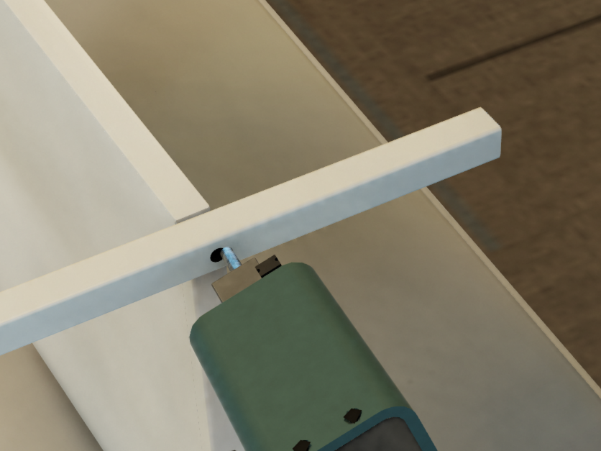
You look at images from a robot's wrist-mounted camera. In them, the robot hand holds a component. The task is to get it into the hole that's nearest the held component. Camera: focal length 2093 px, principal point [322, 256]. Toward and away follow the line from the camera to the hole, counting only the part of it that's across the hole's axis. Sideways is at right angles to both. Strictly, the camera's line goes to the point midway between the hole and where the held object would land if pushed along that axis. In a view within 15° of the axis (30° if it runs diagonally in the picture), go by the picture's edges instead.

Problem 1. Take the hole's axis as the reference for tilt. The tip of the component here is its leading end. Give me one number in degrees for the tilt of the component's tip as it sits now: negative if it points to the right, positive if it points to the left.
-5°
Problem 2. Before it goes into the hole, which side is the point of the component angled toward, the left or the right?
It's angled toward the right.
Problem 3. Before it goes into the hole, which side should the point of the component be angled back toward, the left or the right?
It should be angled back toward the left.
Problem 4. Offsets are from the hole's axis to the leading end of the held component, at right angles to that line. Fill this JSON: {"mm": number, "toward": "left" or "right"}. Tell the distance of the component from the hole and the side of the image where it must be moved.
{"mm": 3, "toward": "left"}
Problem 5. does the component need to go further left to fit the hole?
yes
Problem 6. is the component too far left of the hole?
no
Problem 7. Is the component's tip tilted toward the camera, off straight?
No.
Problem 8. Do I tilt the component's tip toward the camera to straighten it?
Yes.
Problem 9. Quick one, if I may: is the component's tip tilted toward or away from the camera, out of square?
Away
